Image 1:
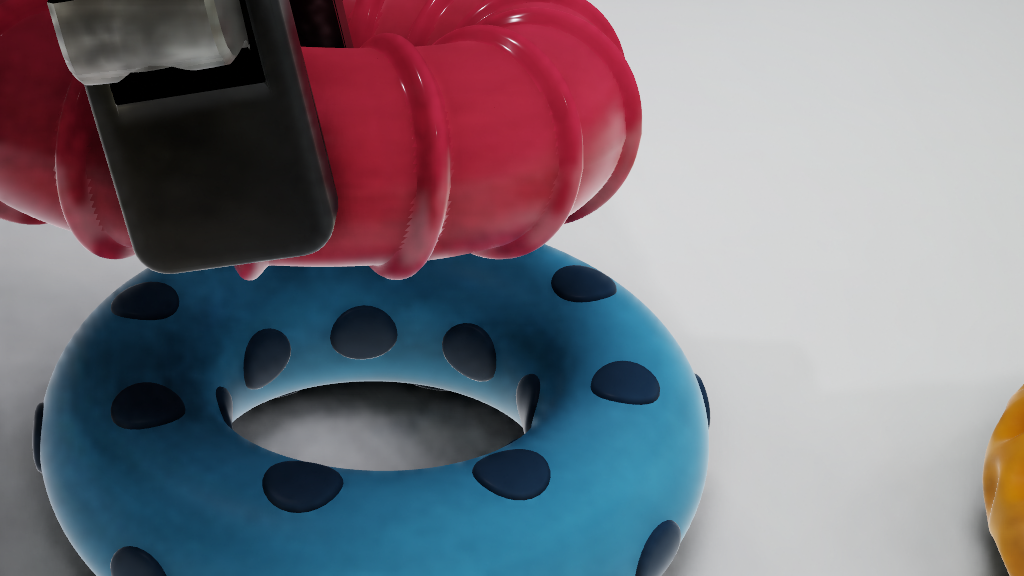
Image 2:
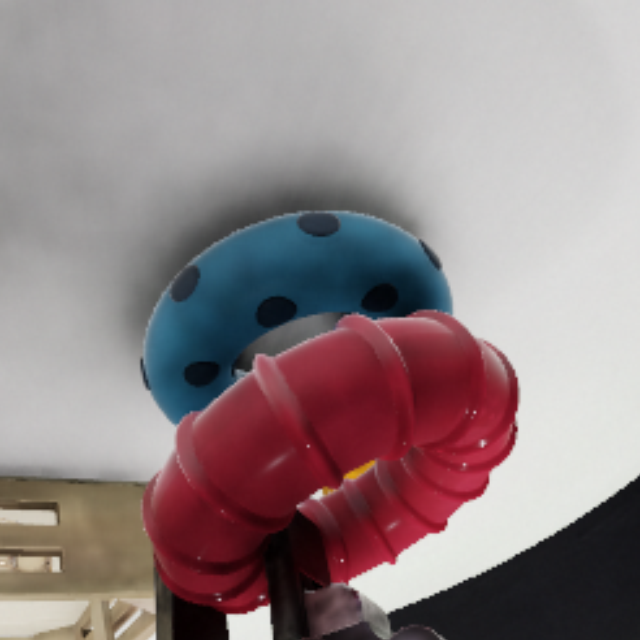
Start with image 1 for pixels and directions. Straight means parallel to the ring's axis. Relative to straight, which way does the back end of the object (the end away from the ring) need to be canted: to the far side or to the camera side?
Camera side
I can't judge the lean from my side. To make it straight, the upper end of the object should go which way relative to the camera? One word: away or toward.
toward
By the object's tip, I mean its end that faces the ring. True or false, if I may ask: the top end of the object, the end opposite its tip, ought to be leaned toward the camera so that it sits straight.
True
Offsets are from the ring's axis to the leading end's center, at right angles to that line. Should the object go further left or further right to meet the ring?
right
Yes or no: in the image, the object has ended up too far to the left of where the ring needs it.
Yes
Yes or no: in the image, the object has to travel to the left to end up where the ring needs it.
No
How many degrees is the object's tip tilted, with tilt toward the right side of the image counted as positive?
-3°
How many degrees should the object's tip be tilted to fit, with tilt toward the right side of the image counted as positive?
3°
